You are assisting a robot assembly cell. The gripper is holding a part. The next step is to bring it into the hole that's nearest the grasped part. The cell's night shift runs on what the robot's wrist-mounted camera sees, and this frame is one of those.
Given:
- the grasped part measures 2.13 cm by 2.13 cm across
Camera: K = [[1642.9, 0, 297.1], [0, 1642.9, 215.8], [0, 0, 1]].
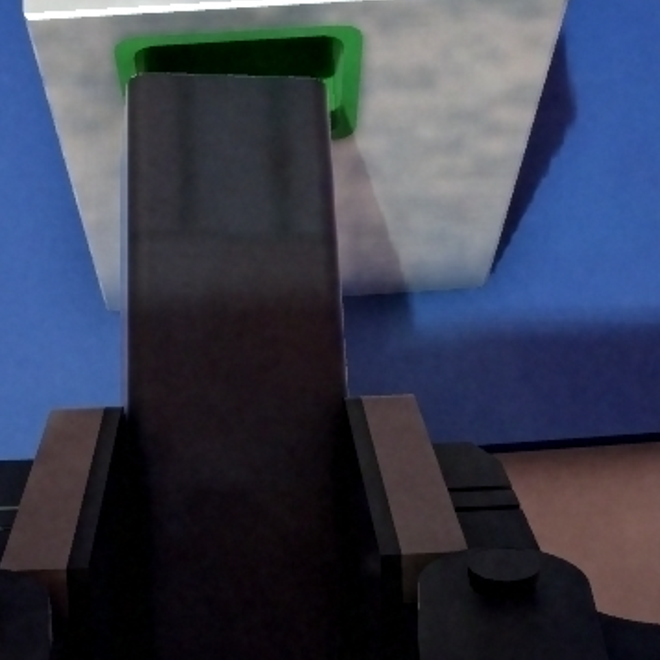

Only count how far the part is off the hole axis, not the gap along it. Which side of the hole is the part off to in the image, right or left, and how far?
Left, 2.5 mm

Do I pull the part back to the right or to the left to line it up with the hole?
right

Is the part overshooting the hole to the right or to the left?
left

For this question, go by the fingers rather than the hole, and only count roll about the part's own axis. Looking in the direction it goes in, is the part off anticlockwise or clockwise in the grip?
clockwise

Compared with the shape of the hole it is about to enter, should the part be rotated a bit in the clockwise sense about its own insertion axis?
No

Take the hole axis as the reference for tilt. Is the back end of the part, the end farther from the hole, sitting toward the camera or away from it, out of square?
Toward the camera

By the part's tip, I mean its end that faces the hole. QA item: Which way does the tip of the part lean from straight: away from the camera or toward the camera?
The tip leans 3° away from the camera.

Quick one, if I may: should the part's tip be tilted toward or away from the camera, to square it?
Toward
